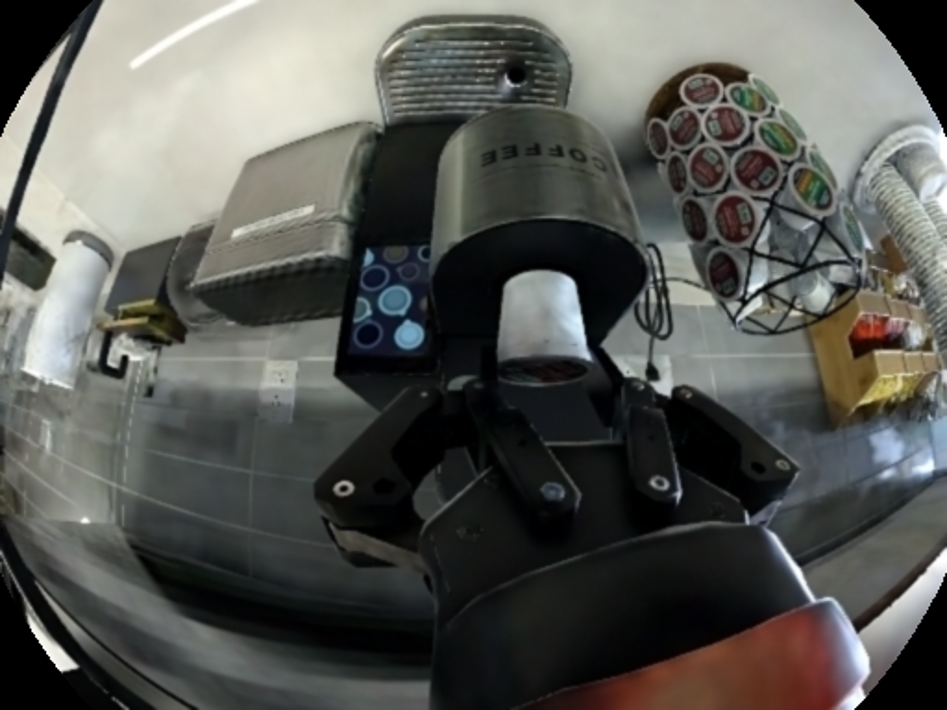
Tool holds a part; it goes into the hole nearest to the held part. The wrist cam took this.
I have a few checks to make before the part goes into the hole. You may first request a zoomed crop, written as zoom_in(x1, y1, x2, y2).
zoom_in(390, 140, 680, 430)
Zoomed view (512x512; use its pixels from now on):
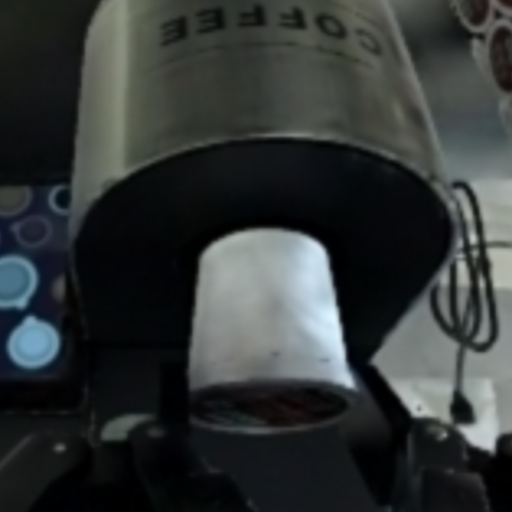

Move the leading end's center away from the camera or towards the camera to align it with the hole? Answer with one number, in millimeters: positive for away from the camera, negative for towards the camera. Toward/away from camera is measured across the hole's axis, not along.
+18
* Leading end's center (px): [262, 256]
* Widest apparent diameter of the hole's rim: 175 px
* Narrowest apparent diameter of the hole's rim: 87 px
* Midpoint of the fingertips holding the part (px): [264, 393]
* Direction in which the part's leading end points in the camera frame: [0.03, -0.95, 0.31]
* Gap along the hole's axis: 8 mm
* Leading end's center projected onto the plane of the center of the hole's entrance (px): [260, 234]
